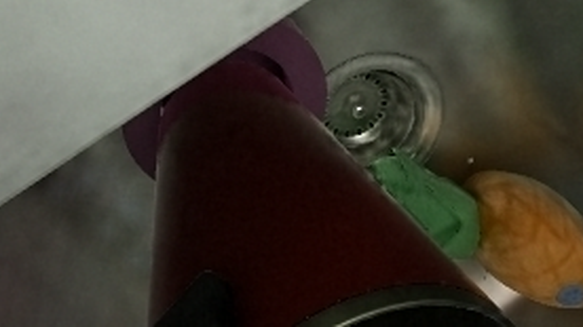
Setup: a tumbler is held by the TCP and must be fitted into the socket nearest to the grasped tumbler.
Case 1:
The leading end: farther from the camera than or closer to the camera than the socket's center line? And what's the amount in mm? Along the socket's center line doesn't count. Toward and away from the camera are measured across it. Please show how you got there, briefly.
Leading end at [228, 125], socket at [229, 109]
Gap along the axis ≈ 17.0 mm
Pushed straight in, it lands at [223, 106]
Its miss has a component of 5.2 px closer to the camera
Scale that way ≈ 1.58 px/mm
Offset = 5.2 / 1.58 = 3.3 mm
Answer: Closer, 3.3 mm
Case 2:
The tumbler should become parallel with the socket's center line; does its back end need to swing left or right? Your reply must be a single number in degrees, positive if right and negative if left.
-4
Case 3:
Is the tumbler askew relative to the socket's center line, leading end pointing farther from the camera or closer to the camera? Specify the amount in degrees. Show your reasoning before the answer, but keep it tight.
Leading end at [228, 125]
50 mm back along its center line: [252, 191]
If it were straight, that would be at [245, 204]
The difference has a component of 9.6 px closer to the camera
At about 2.04 px/mm, that's 9.6 / 2.04 = 4.7 mm
Its back end leans asin(4.7 / 50) = 5° that way, so its leading end points farther from the camera
Answer: Farther, 5°
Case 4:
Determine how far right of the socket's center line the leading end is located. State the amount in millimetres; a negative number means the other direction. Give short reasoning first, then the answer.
Leading end at [228, 125], socket at [229, 109]
Gap along the axis ≈ 17.0 mm
Pushed straight in, it lands at [223, 106]
Its miss has a component of 5.0 px left
Scale that way ≈ 1.85 px/mm
Offset = 5.0 / 1.85 = 2.7 mm
Answer: -2.7
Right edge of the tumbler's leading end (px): [290, 104]
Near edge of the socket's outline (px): [216, 50]
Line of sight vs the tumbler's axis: 32°
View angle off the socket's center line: 35°
